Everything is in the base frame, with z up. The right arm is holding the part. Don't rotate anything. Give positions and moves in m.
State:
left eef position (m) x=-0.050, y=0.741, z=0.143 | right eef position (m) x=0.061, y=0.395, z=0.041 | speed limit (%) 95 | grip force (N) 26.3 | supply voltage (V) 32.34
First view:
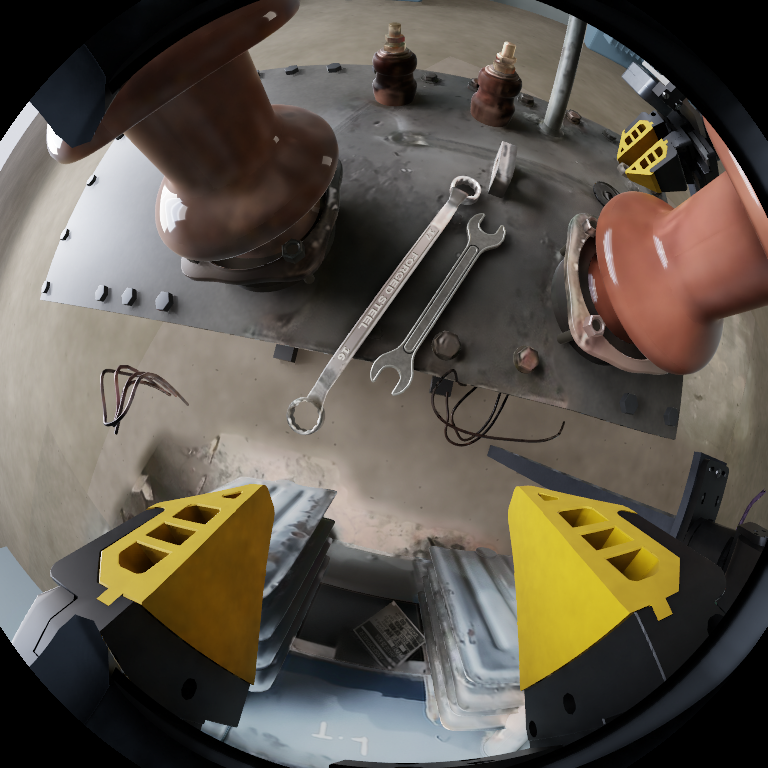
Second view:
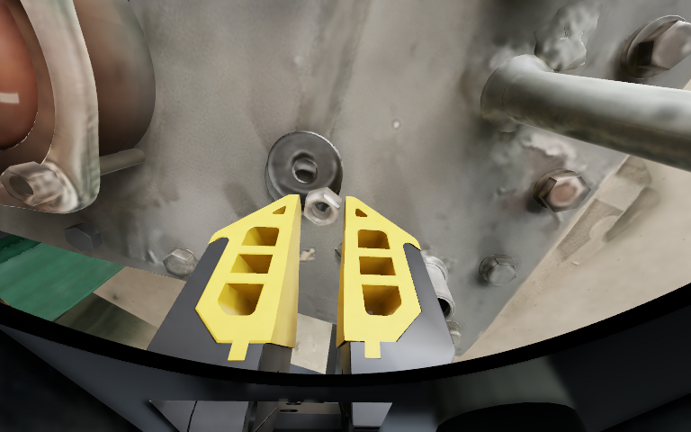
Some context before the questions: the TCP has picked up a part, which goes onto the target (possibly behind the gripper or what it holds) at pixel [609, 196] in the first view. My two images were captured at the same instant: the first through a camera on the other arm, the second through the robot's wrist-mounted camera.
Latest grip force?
26.3 N

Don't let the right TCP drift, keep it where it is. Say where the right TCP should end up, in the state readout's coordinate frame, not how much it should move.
x=0.061, y=0.395, z=0.041
